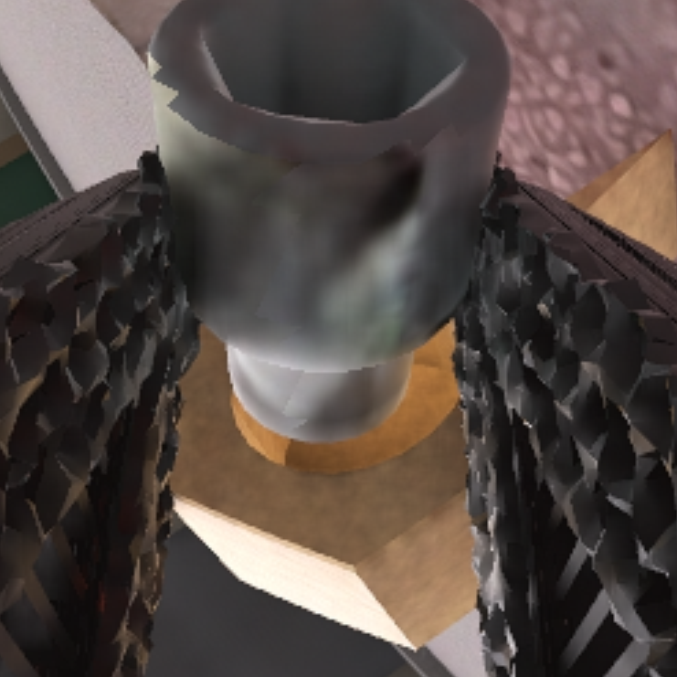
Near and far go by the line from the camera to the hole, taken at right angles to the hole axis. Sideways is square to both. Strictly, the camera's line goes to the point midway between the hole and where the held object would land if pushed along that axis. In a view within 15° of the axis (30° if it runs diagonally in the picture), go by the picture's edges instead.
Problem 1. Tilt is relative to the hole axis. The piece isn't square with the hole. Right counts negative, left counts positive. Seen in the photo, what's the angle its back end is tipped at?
-15.8°

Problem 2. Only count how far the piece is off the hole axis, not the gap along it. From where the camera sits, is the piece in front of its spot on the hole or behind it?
in front

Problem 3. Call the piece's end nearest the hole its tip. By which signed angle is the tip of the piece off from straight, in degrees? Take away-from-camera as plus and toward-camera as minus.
+12.4°
